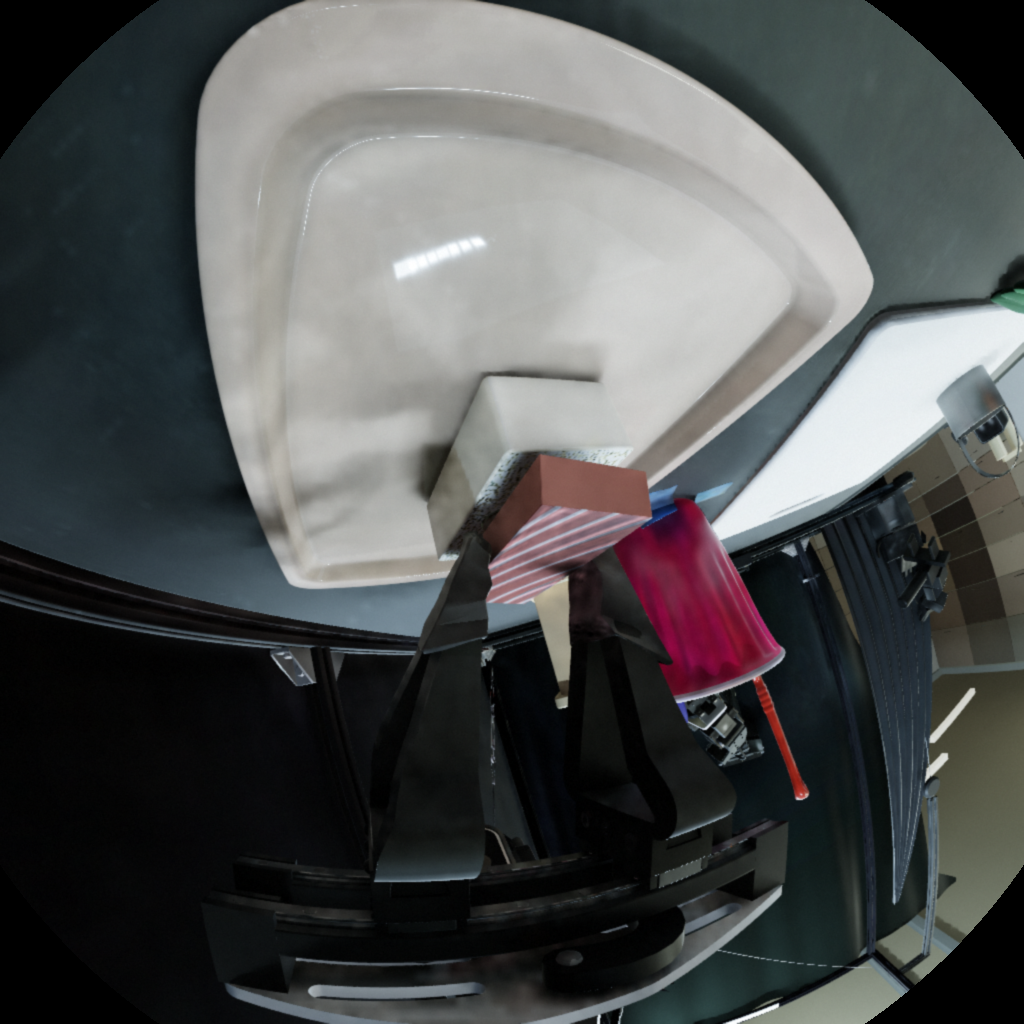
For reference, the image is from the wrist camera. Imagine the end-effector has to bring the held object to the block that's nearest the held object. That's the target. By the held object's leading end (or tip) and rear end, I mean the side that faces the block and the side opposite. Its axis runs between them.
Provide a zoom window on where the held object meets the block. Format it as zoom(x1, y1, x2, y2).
zoom(330, 330, 710, 710)
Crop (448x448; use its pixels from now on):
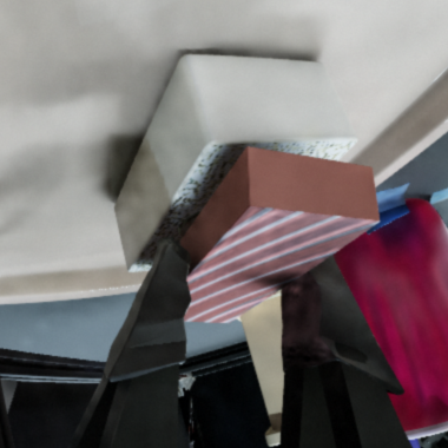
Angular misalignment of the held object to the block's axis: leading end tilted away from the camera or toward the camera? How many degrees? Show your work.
If it were straight, the held object would be seen about 73° from end-on
It's seen about 68° from end-on
Its rear end leans 73 - 68 = 5° toward the camera, so its leading end points away from the camera
Answer: away, 5°
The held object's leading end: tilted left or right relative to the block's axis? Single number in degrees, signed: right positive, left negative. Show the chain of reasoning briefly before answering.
Leading end at x=234, y=240
10 mm back along its center line: x=236, y=281
If it were straight, that would be at x=246, y=281
The difference has a component of 9.9 px left
At about 4.46 px/mm, that's 9.9 / 4.46 = 2.2 mm
Its rear end leans asin(2.2 / 10) = 13° that way, so its leading end points right
Answer: 13
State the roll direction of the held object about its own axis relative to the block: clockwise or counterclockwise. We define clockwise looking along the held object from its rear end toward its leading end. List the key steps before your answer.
Across its leading end, its midline runs from x=182, y=235 to x=282, y=244
Matched to the block, that would run from x=183, y=234 to x=280, y=245
So it's rolled about 4° counterclockwise
Answer: counterclockwise
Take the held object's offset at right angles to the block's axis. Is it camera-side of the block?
Yes.
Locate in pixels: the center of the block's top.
x=225, y=221
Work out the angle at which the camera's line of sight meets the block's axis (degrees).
71°
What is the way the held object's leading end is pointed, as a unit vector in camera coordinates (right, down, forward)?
[-0.03, -0.91, 0.42]
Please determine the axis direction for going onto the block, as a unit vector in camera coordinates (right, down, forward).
[-0.26, -0.90, 0.35]
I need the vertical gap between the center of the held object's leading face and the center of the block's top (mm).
7.9 mm
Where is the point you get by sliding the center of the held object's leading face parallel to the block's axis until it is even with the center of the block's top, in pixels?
x=224, y=209
